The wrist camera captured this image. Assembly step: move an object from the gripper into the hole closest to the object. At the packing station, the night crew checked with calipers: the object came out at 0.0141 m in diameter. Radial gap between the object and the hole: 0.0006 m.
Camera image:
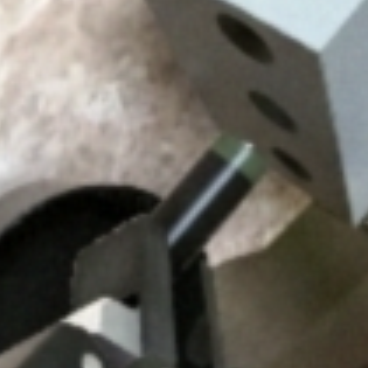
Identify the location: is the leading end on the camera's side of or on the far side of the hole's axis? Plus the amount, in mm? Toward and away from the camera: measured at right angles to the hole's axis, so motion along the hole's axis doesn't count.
Unclear from this view: probably between 12.0 mm to the camera's side and 2.0 mm to the far side. I'd look again from closer, or from another side.
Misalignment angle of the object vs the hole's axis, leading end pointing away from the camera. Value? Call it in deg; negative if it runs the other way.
-2
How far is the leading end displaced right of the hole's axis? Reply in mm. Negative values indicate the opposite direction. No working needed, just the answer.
0.8
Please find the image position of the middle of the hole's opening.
[272, 111]
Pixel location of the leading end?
[248, 146]
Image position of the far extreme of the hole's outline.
[267, 118]
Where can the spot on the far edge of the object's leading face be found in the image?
[244, 149]
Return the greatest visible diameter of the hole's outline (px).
63
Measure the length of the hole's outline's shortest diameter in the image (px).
17
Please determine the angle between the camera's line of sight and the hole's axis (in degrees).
74
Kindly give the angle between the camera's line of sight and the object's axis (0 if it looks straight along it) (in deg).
80
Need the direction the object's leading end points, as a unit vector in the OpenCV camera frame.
[0.64, -0.77, 0.03]
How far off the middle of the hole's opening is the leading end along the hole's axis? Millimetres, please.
12.3 mm
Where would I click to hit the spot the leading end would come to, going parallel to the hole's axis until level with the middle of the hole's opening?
[281, 106]
